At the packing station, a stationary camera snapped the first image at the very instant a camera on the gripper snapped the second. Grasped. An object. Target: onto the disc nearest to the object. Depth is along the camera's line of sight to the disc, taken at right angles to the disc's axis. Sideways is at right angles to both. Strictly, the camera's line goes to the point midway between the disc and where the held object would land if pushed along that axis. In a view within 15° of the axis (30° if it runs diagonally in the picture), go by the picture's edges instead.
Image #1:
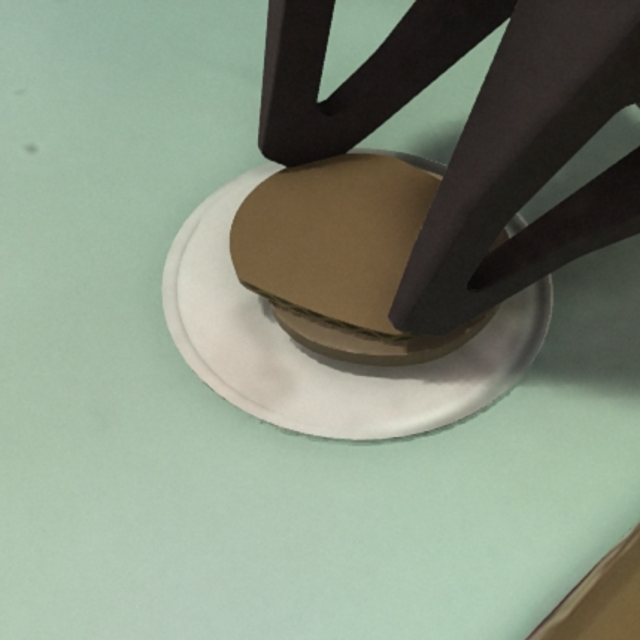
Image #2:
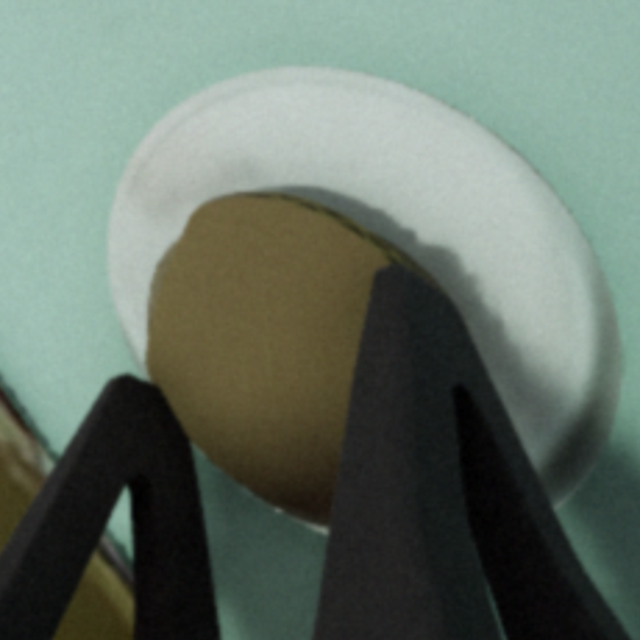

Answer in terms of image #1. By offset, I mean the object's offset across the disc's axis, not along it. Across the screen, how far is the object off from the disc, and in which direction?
4.6 mm to the left

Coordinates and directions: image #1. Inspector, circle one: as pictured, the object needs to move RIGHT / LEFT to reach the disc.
Right
